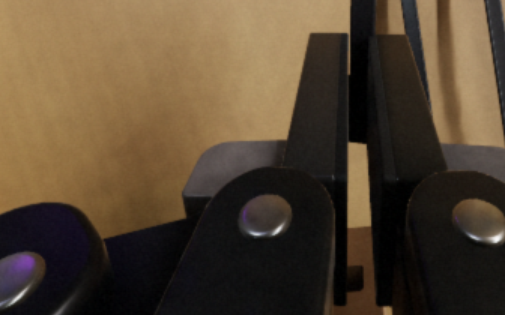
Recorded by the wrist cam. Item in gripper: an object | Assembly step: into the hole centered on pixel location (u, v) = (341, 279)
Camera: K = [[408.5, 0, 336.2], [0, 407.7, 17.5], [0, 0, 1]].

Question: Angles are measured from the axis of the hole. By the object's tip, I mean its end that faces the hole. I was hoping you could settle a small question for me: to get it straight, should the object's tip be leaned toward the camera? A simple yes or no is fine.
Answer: Yes
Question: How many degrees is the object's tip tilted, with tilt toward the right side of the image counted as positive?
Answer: -5°
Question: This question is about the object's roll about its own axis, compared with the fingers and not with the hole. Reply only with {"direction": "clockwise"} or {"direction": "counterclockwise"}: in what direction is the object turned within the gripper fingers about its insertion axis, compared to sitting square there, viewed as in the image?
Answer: {"direction": "clockwise"}
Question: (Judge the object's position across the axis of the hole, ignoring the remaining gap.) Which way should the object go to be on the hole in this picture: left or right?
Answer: left
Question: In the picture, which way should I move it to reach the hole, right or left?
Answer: left
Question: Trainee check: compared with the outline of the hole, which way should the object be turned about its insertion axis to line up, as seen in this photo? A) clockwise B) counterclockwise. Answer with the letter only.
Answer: B
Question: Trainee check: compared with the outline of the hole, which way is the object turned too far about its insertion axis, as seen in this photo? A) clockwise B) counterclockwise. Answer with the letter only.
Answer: A
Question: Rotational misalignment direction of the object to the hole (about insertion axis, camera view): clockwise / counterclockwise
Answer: clockwise
